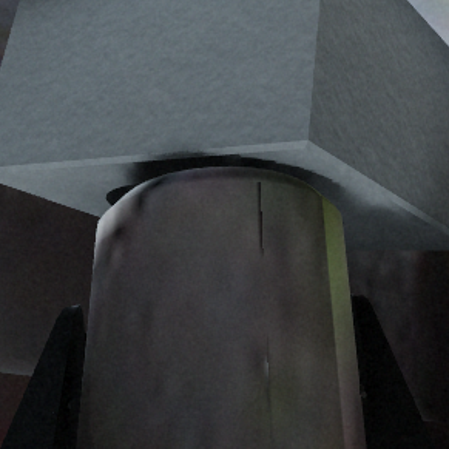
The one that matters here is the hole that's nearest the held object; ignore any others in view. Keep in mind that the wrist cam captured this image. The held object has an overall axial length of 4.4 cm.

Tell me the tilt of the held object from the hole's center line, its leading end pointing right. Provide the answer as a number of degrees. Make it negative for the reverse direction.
-7.2
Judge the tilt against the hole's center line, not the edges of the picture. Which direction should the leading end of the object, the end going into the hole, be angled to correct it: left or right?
right
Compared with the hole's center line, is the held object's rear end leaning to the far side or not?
No
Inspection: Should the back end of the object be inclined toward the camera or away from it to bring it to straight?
The back end should be inclined 10.2° away from the camera.
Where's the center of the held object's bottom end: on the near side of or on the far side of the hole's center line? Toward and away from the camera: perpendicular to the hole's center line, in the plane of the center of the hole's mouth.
Near side
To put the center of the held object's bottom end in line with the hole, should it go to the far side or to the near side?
Far side
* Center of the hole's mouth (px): (223, 213)
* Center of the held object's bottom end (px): (220, 208)
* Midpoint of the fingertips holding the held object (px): (221, 311)
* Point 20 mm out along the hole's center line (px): (201, 384)
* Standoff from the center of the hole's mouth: 2.9 mm
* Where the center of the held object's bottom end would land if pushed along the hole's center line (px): (223, 182)
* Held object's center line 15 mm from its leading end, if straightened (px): (200, 359)
